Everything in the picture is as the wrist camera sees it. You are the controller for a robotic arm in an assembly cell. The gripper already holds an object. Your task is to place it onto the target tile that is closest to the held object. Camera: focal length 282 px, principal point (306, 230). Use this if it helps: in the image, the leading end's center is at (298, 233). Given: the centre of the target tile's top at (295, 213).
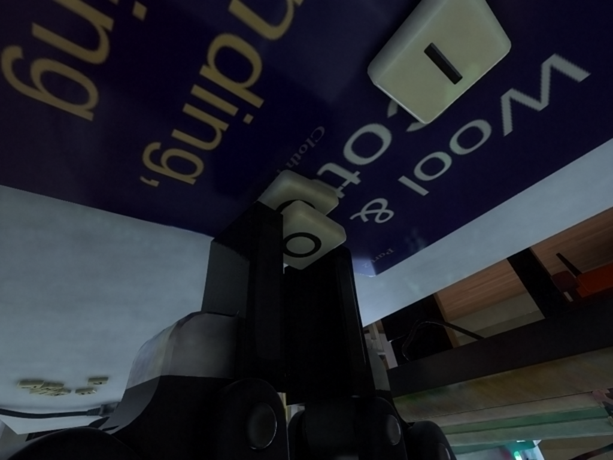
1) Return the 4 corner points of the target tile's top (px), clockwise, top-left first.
(286, 179), (342, 203), (301, 238), (247, 222)
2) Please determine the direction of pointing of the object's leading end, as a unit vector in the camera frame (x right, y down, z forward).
[-0.13, -0.75, 0.64]
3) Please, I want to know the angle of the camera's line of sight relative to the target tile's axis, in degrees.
52°
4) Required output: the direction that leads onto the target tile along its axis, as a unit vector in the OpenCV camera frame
[-0.16, -0.81, 0.56]
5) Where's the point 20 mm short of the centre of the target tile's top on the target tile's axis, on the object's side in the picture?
(306, 276)
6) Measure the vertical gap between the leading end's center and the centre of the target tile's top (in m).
0.0052 m
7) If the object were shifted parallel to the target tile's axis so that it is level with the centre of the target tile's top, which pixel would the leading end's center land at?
(296, 218)
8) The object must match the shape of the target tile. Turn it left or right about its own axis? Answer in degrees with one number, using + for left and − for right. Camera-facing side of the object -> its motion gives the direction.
7
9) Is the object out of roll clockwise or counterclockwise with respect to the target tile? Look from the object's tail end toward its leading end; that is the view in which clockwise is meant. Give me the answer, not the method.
Clockwise
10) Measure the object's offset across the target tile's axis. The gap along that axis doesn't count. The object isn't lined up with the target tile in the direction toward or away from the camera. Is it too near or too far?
Too far
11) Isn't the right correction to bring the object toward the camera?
Yes
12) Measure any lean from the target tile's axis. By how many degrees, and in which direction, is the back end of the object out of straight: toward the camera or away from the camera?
6°, toward the camera
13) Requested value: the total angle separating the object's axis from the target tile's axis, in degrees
6°
